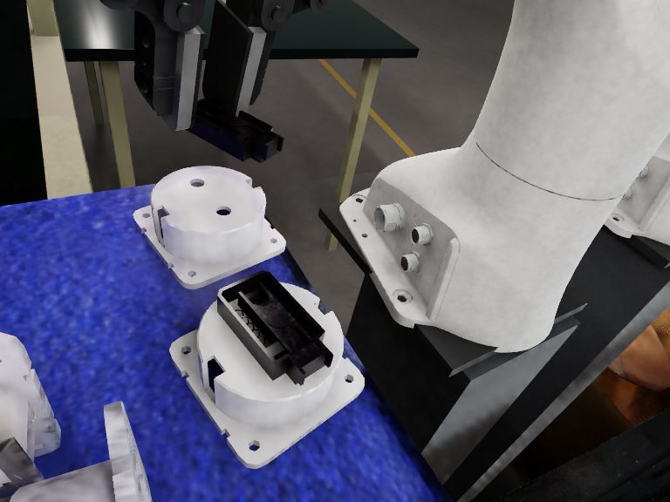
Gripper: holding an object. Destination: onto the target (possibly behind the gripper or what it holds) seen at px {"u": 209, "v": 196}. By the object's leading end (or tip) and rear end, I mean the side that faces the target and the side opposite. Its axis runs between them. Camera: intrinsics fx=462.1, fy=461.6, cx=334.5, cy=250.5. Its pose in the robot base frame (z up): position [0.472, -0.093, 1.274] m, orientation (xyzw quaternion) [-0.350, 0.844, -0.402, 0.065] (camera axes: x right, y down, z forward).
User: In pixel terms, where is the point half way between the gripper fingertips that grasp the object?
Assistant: (199, 95)
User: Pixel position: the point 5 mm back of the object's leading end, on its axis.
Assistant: (232, 126)
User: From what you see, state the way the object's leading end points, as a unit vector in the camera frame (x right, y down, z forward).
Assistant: [-0.25, 0.72, 0.65]
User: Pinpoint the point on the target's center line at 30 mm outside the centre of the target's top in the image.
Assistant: (209, 123)
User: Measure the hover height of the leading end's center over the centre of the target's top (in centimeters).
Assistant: 1.8
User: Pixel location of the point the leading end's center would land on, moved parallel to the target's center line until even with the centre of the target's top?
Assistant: (230, 179)
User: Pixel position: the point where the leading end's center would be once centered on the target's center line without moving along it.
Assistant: (209, 154)
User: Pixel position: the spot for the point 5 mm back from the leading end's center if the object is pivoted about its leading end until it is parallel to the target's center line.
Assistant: (231, 126)
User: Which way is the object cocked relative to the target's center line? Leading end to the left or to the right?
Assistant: left
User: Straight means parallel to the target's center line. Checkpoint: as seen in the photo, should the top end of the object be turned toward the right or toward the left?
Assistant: left
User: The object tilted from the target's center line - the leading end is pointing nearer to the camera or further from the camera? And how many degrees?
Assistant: 0.0 degrees
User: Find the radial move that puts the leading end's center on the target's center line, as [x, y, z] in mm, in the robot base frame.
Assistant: [-4.3, 13.1, 0.0]
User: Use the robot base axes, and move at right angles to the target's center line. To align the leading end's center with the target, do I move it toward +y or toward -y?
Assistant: +y
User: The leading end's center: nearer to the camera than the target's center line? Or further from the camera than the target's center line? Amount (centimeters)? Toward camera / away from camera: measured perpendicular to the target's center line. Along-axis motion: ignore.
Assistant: 1.2 cm further
